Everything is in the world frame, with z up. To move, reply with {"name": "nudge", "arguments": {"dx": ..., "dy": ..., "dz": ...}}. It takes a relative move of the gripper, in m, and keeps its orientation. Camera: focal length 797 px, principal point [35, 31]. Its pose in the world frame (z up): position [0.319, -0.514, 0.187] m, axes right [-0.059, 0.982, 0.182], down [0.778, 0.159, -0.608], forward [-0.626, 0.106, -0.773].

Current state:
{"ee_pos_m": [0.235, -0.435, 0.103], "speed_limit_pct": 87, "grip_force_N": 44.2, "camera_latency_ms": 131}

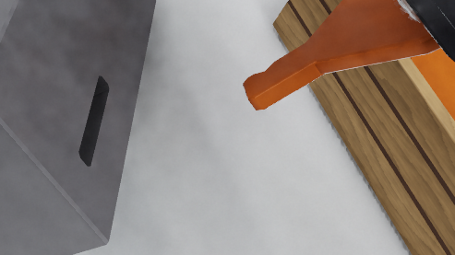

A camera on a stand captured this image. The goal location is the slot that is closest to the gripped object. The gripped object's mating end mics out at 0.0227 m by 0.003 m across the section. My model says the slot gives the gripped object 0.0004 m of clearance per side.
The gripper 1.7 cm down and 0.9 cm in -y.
{"name": "nudge", "arguments": {"dx": 0.000, "dy": -0.009, "dz": -0.017}}
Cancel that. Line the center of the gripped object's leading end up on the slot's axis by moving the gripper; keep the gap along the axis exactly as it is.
{"name": "nudge", "arguments": {"dx": -0.005, "dy": -0.003, "dz": 0.002}}
